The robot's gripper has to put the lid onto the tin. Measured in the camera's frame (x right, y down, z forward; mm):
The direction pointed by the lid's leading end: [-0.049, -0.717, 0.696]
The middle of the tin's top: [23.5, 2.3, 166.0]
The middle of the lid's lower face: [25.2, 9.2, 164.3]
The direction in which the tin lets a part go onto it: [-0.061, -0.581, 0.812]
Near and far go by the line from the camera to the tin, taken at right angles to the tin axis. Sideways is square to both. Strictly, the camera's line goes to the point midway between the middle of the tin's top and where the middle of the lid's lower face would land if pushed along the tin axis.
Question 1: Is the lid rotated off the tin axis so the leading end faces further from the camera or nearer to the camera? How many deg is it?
10 deg nearer
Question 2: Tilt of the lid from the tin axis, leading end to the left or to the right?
Right
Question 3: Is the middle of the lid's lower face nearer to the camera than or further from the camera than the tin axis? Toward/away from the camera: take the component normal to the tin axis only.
Further
